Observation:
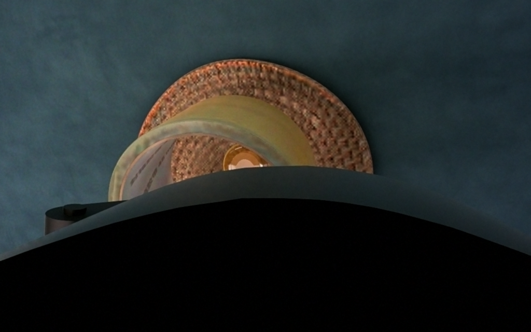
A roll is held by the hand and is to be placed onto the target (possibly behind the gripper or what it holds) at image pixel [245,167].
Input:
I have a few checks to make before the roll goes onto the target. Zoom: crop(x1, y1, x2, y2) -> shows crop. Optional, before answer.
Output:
crop(80, 0, 360, 280)
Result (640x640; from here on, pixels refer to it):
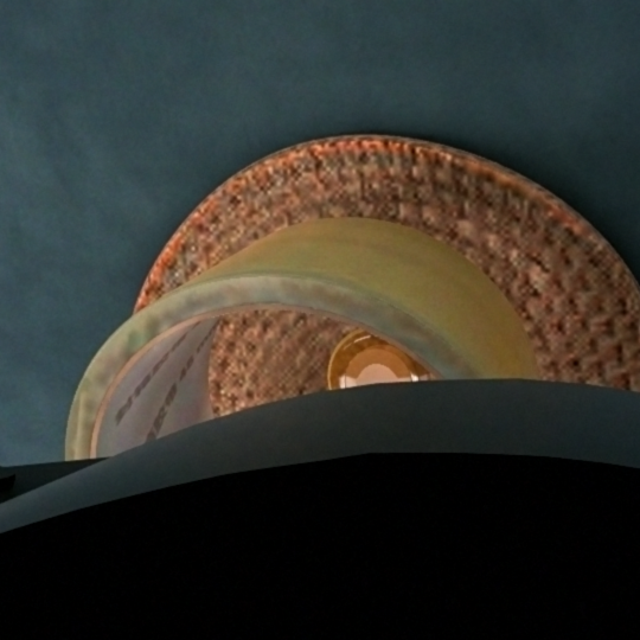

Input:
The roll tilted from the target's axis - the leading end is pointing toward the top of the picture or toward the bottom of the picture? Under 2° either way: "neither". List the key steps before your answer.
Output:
Leading end at (358, 399)
10 mm back along its center line: (348, 416)
If it were straight, that would be at (345, 410)
The difference has a component of 5.8 px toward the bottom of the picture
At about 4.11 px/mm, that's 5.8 / 4.11 = 1.4 mm
Its back end leans asin(1.4 / 10) = 8° that way, so its leading end points toward the top of the picture
Answer: up

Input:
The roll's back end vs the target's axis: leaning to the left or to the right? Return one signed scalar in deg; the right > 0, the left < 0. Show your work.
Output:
Leading end at (358, 399)
10 mm back along its center line: (348, 416)
If it were straight, that would be at (345, 410)
The difference has a component of 2.4 px to the right
At about 4.1 px/mm, that's 2.4 / 4.1 = 0.6 mm
Its back end leans asin(0.6 / 10) = 3° that way, so its leading end points to the left
Answer: 3
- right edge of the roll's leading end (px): (542, 405)
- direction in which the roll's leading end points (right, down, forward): [0.15, -0.37, 0.92]
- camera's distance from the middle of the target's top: 20.8 cm

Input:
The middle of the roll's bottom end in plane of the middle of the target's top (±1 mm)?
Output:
no
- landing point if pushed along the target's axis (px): (376, 383)
